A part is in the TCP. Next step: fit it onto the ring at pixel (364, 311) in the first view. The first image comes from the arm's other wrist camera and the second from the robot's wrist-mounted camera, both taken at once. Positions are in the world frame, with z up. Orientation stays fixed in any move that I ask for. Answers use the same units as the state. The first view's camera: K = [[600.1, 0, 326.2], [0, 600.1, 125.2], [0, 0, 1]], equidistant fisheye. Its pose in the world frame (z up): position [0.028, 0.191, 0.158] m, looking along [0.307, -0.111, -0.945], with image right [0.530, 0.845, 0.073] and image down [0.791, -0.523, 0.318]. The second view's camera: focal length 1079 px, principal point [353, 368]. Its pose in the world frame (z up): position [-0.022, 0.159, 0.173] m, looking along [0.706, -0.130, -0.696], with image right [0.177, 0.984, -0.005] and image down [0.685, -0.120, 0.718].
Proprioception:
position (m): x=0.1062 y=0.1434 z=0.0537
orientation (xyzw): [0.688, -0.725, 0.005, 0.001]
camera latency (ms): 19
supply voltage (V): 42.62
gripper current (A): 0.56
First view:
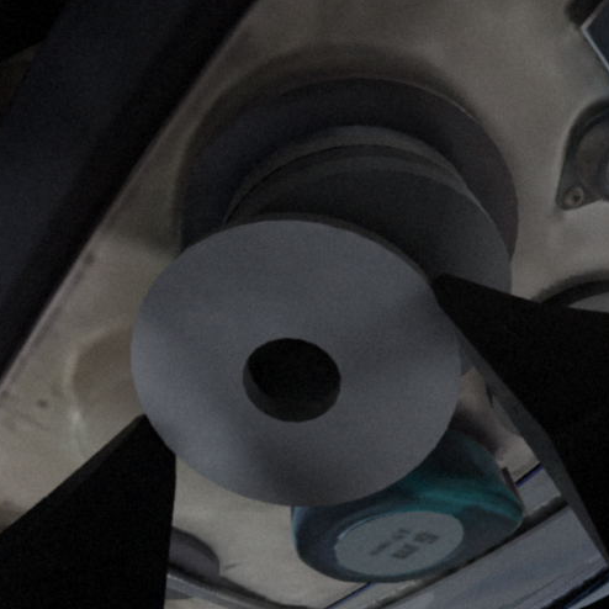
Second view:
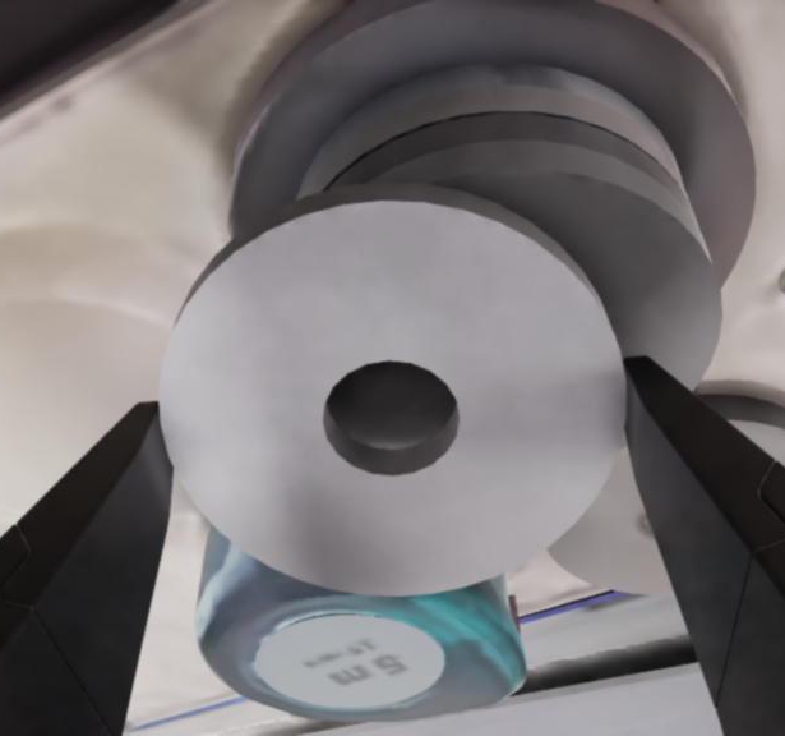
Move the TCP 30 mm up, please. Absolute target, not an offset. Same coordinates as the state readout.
x=0.1062 y=0.1434 z=0.0837
